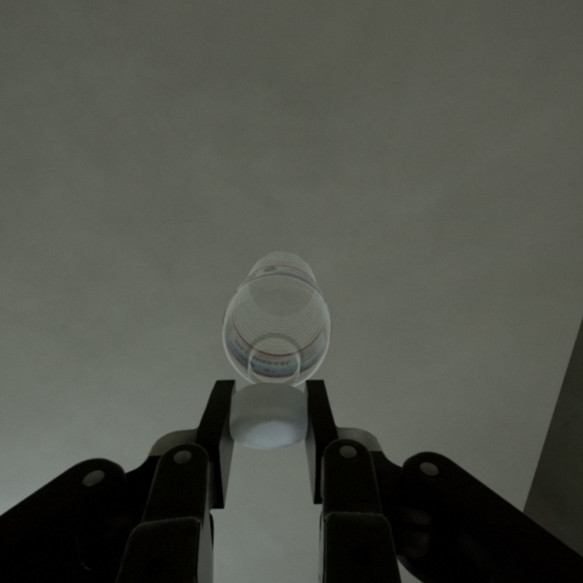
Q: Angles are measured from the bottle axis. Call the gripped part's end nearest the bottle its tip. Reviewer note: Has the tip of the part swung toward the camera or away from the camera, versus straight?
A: The tip has swung 29° toward the camera.
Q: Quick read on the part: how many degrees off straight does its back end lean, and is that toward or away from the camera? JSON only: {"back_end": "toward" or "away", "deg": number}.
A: {"back_end": "away", "deg": 29}
